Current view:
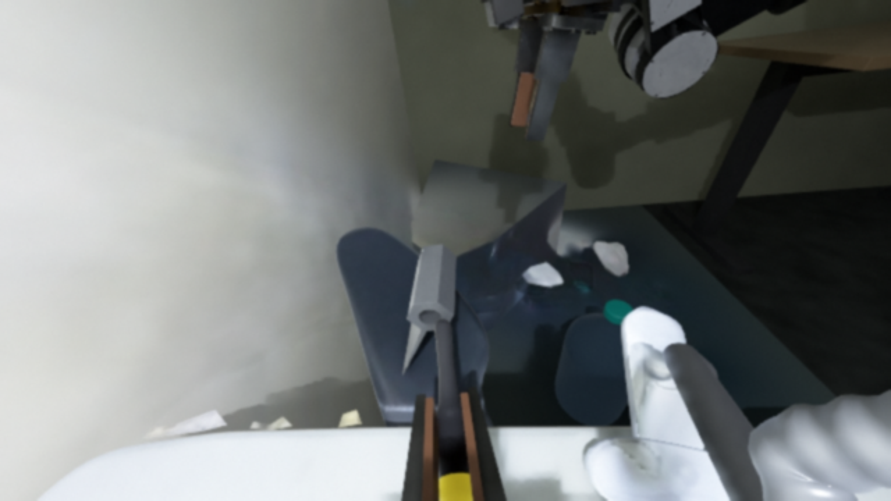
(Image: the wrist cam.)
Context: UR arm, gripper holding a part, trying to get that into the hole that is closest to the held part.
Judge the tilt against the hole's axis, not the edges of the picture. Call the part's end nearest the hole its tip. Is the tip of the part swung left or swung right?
It's swung left.
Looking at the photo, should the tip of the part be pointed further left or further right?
It should be pointed further right.
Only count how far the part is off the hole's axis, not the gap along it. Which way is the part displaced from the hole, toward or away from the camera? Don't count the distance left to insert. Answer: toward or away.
toward
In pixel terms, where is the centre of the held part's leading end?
[442, 321]
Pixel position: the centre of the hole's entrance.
[430, 317]
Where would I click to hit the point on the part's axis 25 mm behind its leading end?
[446, 363]
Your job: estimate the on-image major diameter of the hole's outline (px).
23
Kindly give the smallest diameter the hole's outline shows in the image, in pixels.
15
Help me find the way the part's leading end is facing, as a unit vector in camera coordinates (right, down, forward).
[-0.07, -0.62, 0.78]
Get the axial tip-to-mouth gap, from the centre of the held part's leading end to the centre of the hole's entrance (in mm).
4
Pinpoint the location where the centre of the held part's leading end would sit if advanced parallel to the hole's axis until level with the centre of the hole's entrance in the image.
[443, 315]
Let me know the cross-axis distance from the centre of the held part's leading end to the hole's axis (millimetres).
8
